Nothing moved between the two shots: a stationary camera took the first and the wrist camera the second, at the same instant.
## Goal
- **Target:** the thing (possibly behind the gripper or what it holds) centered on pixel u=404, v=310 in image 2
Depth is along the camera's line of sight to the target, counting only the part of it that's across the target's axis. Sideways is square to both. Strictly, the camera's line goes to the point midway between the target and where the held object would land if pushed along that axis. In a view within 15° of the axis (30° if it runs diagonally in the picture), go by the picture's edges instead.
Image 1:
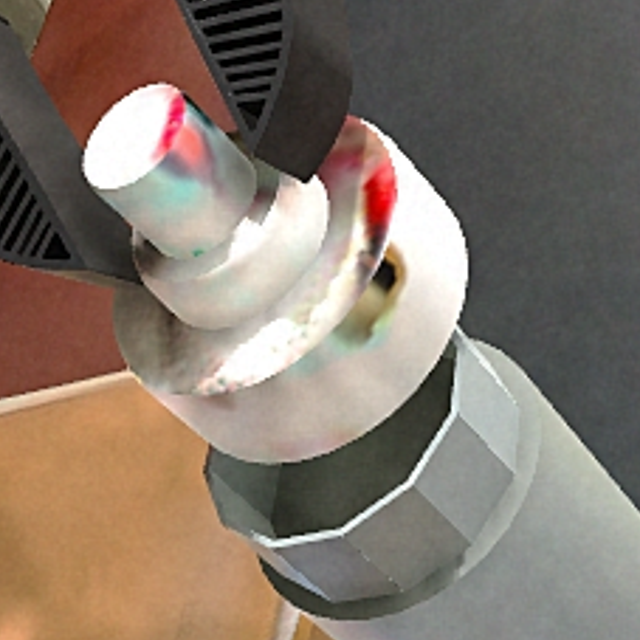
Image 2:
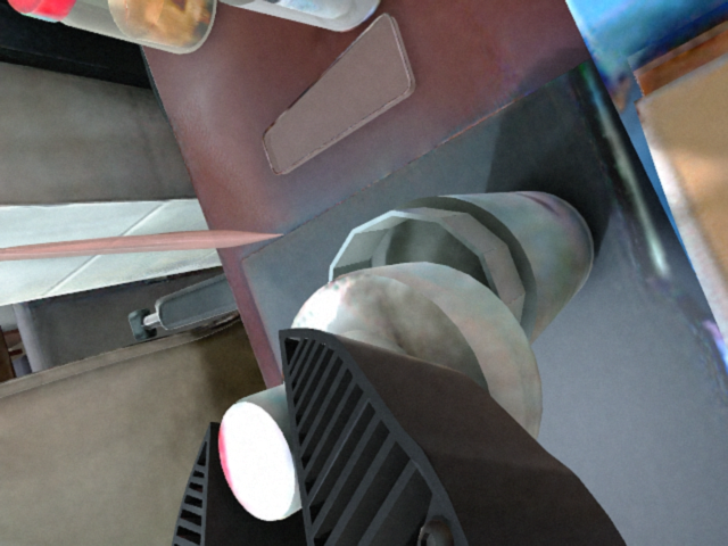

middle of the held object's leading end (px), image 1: (313, 312)
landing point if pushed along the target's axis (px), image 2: (433, 370)
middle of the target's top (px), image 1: (327, 411)
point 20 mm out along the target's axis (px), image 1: (264, 347)
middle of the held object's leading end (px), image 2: (422, 379)
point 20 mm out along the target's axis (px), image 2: (365, 328)
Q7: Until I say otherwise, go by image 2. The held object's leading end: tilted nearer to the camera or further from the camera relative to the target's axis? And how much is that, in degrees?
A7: nearer, 2°
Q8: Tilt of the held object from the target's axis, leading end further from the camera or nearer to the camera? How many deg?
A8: nearer, 2°
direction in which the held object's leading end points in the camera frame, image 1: [0.58, 0.48, 0.66]
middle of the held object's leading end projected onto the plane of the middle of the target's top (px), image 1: (333, 333)
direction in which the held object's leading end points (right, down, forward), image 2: [0.62, -0.07, 0.78]
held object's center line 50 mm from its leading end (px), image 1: (152, 154)
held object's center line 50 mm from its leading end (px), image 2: (276, 449)
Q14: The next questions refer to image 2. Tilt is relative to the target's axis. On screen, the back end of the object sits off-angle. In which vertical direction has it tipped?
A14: Up
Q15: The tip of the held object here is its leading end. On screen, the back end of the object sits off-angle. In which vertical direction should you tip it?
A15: Down
